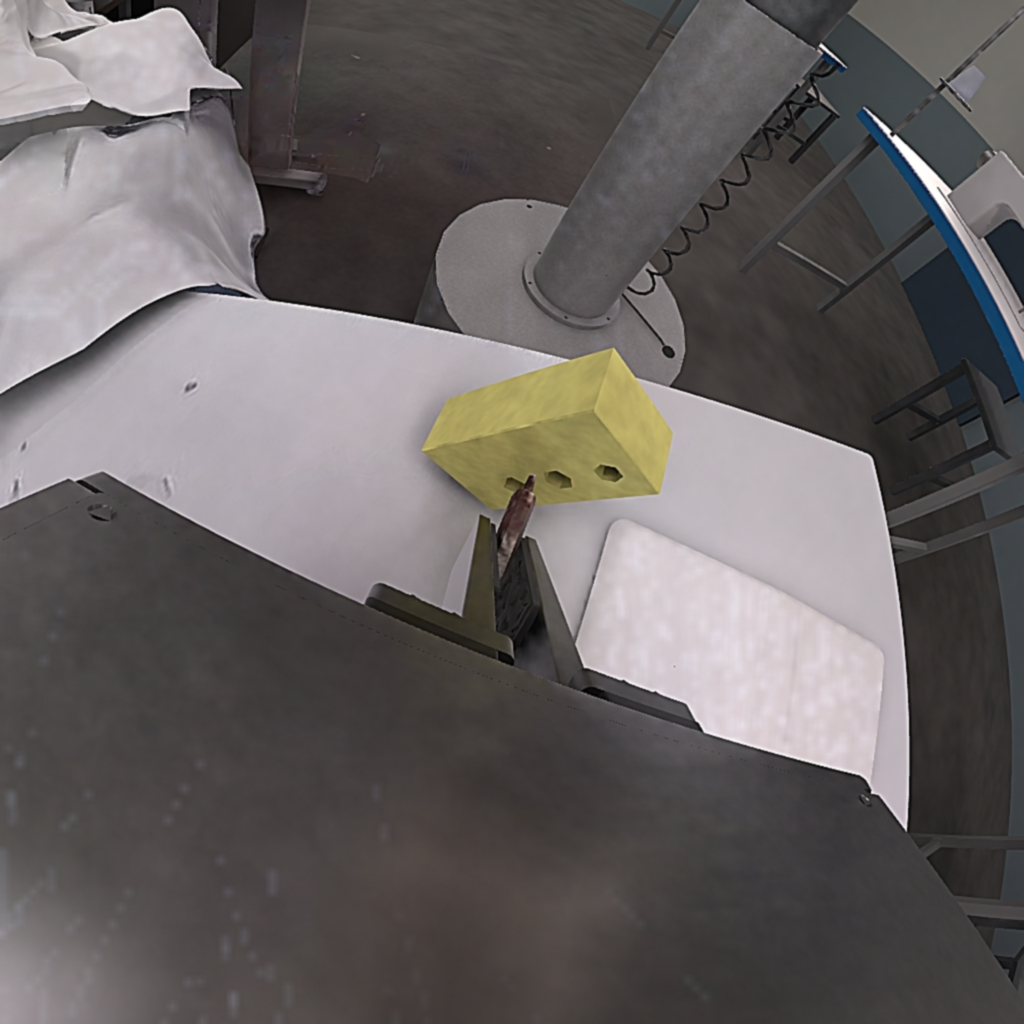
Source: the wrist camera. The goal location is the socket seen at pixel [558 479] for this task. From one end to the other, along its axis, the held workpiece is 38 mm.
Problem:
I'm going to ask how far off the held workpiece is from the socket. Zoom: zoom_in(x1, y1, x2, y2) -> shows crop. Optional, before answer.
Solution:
zoom_in(470, 410, 640, 580)
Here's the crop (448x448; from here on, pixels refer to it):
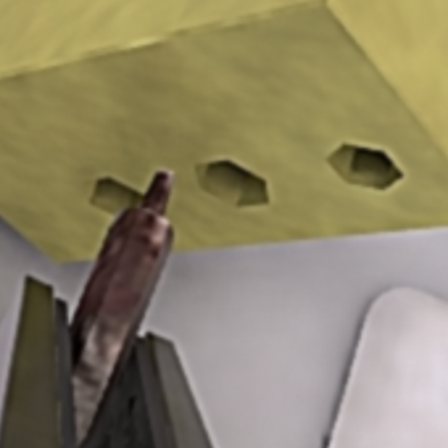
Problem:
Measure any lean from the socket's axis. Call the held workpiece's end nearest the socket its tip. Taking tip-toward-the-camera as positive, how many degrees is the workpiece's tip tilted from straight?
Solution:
9 degrees
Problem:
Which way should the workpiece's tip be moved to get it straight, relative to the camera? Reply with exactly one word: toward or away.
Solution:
away
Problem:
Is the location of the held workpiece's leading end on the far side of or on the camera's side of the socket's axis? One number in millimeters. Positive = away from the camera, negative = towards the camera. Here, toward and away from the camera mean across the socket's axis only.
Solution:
-5
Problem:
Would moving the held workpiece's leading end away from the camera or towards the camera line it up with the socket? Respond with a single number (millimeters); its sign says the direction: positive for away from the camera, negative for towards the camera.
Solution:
5
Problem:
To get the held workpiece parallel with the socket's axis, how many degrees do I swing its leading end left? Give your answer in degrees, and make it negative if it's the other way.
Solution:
1
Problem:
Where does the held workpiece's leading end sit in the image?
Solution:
(166, 172)
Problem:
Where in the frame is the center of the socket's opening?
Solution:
(231, 184)
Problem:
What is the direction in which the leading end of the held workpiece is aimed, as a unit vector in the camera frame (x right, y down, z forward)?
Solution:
[0.36, -0.89, 0.28]
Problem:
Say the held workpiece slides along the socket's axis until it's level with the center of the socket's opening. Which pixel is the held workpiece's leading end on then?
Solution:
(176, 145)
